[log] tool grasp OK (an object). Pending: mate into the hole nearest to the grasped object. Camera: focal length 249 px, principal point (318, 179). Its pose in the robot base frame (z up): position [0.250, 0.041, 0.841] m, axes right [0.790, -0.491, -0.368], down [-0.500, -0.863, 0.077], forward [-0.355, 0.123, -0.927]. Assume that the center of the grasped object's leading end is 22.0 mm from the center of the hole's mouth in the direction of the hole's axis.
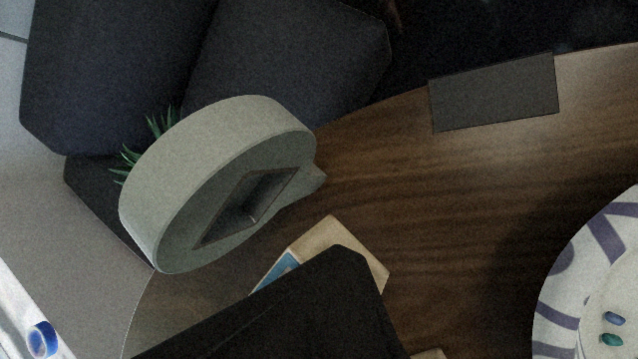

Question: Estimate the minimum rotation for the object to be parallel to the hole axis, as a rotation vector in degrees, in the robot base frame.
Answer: [-1, 0, 0]
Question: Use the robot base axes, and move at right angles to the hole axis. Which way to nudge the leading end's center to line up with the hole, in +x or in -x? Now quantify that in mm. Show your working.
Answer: Move right ≈ 2.2 mm, along [0.79, 0.26, -0.56]
Move away from the camera ≈ -2.0 mm, along [-0.53, -0.17, -0.83]
x: 2.2 × 0.79 + -2.0 × -0.53 = 2.8 mm
So: +x, 2.8 mm
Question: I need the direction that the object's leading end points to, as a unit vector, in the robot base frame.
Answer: [-0.31, 0.95, 0.01]
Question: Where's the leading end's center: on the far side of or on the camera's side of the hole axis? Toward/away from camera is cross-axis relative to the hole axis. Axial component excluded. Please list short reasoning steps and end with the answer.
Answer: Leading end at (289, 253), hole at (252, 204)
Gap along the axis ≈ 22.0 mm
Pushed straight in, it lands at (248, 209)
Its miss has a component of 1.8 px away from the camera
Scale that way ≈ 0.92 px/mm
Offset = 1.8 / 0.92 = 2.0 mm
So: Far side
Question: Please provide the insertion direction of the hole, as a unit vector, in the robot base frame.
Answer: [-0.31, 0.95, 0.00]
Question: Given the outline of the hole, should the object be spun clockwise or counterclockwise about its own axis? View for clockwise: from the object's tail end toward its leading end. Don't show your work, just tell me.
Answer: Clockwise
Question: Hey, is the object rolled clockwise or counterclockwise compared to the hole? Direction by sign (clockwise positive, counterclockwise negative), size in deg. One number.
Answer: -10
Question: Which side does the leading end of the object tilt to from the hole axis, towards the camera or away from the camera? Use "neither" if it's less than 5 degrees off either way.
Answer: neither
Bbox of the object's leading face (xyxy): [241, 211, 330, 302]
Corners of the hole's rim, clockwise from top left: (244, 176), (295, 170), (256, 222), (197, 246)
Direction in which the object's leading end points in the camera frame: [-0.71, -0.67, 0.21]
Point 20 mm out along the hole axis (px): (289, 244)
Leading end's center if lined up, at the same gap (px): (293, 248)
